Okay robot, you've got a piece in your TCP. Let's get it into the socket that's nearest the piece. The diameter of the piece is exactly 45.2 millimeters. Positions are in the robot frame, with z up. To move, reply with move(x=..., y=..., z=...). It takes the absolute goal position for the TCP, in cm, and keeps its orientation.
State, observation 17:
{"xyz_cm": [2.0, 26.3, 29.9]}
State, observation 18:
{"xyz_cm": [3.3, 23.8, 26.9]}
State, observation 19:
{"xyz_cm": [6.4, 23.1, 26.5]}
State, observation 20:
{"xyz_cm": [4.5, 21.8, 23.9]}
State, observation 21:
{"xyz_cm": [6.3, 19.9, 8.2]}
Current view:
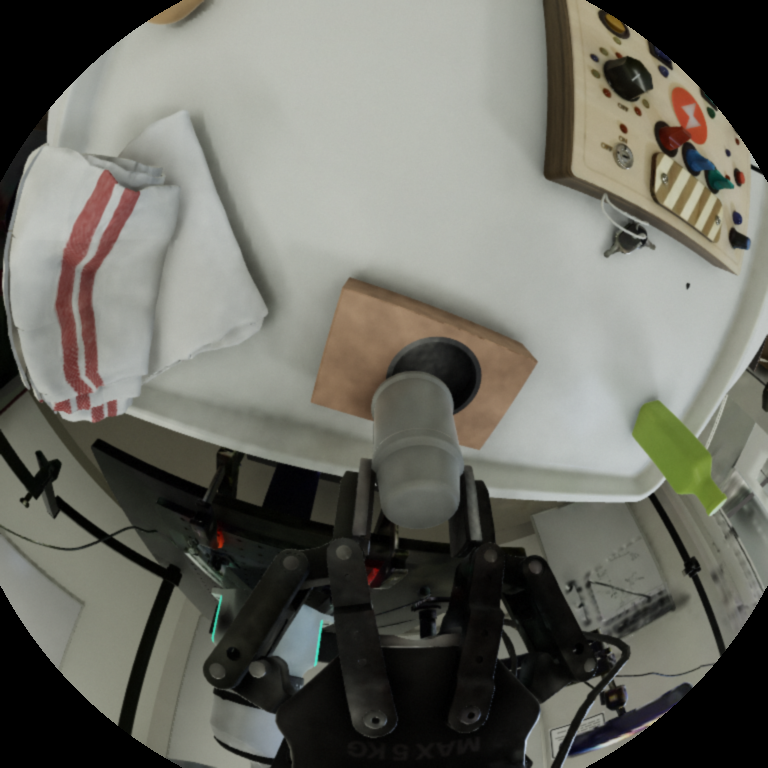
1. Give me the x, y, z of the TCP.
[6.3, 19.9, 8.2]
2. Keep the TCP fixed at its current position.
move(x=6.3, y=19.9, z=8.2)
